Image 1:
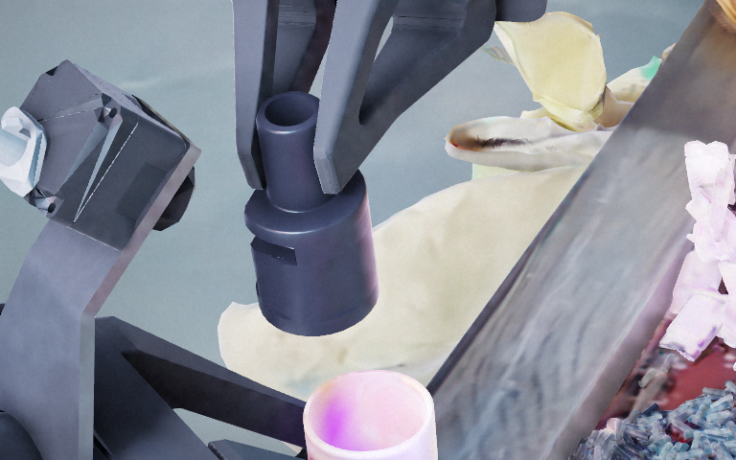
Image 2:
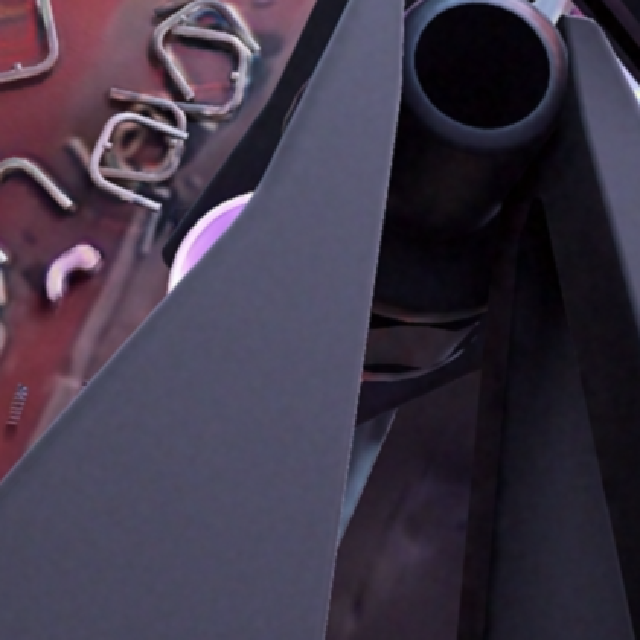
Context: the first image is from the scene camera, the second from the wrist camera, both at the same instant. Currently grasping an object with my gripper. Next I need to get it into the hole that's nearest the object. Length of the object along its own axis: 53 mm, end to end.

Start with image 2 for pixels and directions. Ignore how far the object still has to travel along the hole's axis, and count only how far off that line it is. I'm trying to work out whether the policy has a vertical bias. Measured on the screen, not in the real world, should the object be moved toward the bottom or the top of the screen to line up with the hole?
Top

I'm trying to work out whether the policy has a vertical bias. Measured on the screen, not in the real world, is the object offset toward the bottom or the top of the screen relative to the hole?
Bottom

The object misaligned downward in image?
Yes

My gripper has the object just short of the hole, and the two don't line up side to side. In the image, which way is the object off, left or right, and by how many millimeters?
Right, 8 mm

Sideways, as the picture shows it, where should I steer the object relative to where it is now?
Further left

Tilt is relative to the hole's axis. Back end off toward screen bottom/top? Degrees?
Toward screen top, 6.4°

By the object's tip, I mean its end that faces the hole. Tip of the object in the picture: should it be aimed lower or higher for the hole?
higher
